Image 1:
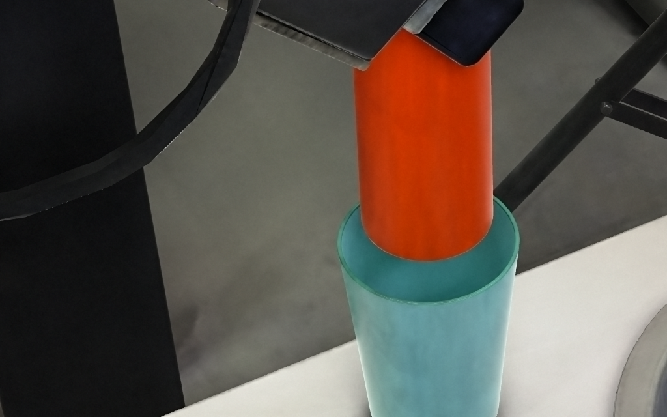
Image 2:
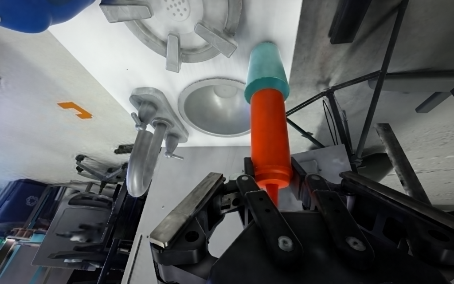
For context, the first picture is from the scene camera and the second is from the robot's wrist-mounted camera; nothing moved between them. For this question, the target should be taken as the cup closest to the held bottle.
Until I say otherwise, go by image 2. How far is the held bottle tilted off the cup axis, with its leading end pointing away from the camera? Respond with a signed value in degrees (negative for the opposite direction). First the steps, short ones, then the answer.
If it were straight, the held bottle would be seen about 47° from end-on
It's seen about 47° from end-on
Its back end leans 47 - 47 = 0°
=> 0

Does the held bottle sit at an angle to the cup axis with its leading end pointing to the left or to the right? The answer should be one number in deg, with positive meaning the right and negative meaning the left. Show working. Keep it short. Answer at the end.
Leading end at (266, 99)
50 mm back along its center line: (269, 139)
If it were straight, that would be at (268, 139)
The difference has a component of 0.5 px to the right
At about 1.1 px/mm, that's 0.5 / 1.1 = 0.5 mm
Its back end leans asin(0.5 / 50) = 1° that way, so its leading end points to the left
=> -1
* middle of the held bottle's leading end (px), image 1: (427, 217)
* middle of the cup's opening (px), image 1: (428, 238)
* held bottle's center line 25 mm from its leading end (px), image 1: (424, 146)
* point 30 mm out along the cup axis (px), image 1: (424, 155)
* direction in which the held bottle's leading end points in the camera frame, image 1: [0.05, 0.73, 0.68]
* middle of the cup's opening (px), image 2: (266, 94)
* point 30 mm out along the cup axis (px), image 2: (267, 116)
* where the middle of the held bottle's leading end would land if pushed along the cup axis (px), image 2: (266, 94)
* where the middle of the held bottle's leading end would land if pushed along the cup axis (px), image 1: (427, 238)
